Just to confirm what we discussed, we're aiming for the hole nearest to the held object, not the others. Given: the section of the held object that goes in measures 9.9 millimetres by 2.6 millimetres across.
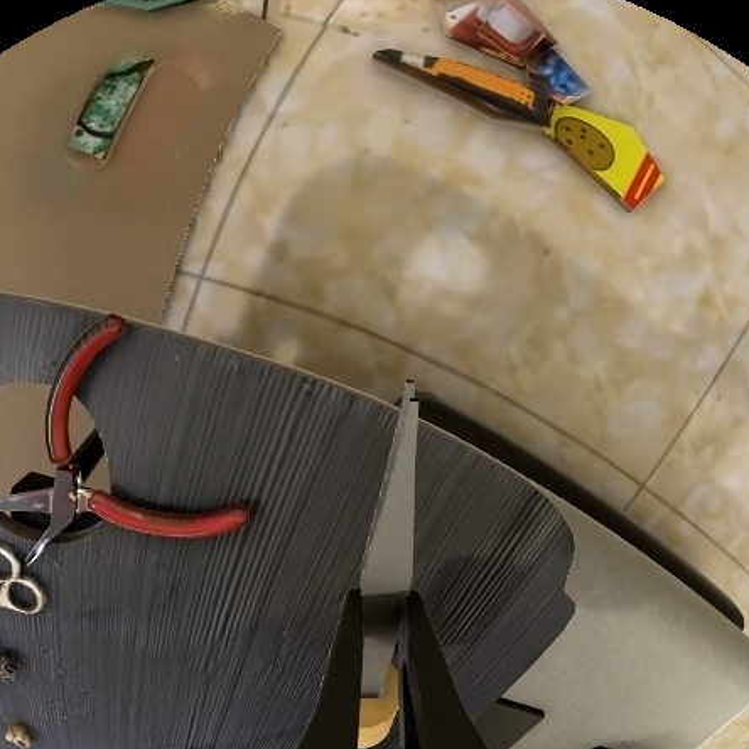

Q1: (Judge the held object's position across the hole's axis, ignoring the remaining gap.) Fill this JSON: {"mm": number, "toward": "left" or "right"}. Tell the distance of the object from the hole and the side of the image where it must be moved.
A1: {"mm": 2.8, "toward": "left"}
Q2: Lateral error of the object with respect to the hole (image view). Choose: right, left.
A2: Right
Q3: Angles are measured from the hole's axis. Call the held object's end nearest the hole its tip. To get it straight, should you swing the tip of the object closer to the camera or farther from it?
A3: farther
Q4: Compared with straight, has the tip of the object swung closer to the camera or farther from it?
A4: closer
